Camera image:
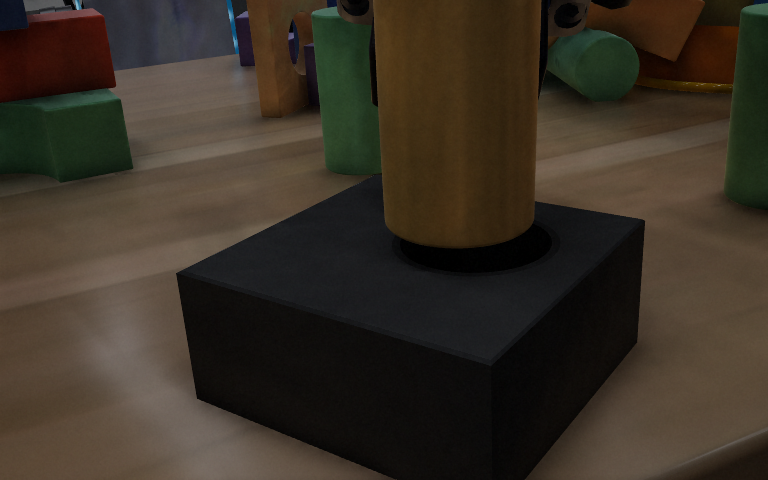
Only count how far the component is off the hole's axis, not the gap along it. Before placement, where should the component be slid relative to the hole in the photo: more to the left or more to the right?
It should be slid more to the right.
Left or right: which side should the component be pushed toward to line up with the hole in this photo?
right
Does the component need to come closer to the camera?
No.
